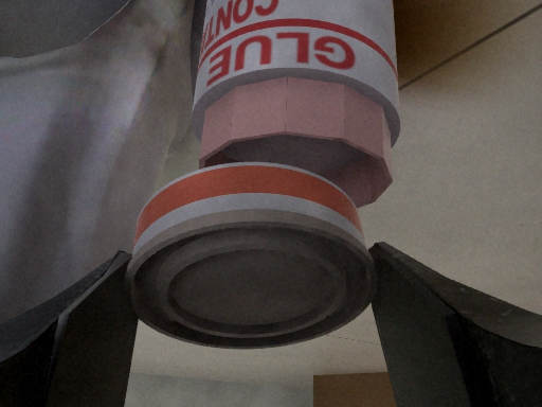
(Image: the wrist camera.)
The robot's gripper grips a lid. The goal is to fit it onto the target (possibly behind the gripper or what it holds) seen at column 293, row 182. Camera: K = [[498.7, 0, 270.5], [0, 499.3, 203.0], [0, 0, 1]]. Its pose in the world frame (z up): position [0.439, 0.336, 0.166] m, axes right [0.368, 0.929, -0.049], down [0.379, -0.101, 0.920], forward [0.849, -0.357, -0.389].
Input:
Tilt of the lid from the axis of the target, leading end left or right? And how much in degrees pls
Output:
left, 6°
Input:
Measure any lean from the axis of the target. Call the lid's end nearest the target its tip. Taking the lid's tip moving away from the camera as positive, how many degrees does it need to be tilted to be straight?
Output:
-17°
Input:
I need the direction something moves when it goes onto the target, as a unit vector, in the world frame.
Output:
[0.00, 0.00, -1.00]
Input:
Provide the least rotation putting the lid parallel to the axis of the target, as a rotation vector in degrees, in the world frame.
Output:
[12, 13, 0]
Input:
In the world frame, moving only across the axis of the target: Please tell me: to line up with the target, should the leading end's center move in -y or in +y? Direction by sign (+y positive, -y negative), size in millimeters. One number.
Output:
+12
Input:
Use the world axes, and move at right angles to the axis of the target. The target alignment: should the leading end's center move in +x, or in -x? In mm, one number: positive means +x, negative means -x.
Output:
+2
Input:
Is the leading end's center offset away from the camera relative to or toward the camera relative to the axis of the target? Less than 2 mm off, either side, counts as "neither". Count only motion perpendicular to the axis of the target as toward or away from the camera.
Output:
away
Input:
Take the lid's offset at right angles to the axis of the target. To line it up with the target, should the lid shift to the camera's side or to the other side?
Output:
the camera's side
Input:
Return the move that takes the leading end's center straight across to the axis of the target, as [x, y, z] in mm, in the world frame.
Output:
[2.2, 12.5, 0.0]
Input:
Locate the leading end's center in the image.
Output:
(250,239)
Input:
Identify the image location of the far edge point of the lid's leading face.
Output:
(253,295)
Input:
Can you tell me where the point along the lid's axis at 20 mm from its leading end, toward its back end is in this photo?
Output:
(253,297)
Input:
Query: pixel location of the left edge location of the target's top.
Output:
(196,177)
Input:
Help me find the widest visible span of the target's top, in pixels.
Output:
194 px
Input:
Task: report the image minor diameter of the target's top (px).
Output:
84 px
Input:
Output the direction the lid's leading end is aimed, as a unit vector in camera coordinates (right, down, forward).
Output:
[-0.06, -0.77, 0.64]
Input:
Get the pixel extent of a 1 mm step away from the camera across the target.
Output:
1.4
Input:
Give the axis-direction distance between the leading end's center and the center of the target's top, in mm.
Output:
19 mm
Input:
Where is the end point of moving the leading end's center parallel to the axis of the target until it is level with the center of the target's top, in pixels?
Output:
(254,184)
